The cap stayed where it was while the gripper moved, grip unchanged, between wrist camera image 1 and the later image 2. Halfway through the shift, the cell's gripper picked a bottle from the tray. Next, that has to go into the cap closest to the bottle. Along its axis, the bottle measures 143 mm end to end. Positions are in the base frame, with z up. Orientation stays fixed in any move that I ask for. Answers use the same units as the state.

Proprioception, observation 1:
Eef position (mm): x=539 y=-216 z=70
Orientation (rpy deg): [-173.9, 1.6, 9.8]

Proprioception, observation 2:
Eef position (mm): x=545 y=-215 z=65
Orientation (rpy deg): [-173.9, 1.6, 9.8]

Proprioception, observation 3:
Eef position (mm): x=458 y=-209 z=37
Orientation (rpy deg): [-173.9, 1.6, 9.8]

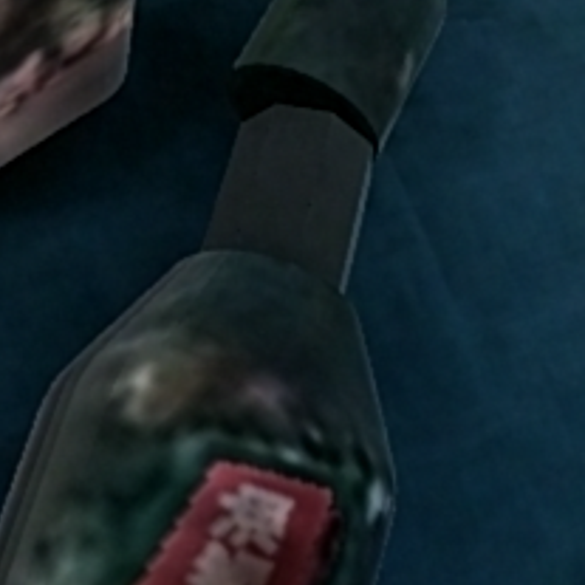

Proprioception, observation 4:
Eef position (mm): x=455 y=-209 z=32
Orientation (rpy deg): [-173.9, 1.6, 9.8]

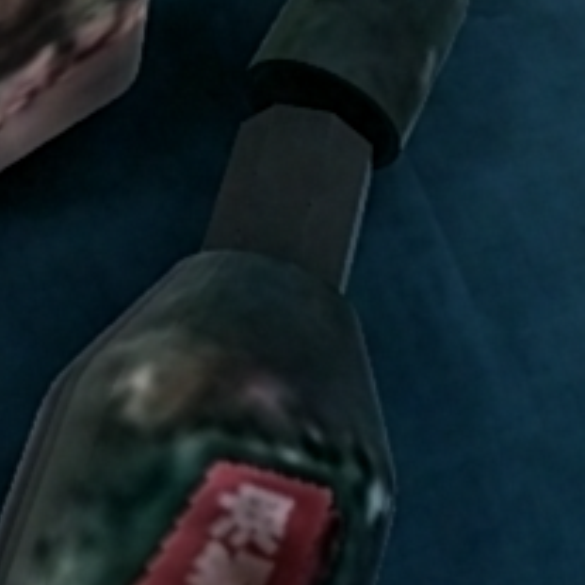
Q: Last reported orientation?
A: [-173.9, 1.6, 9.8]

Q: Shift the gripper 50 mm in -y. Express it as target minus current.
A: x=0 y=-50 z=0
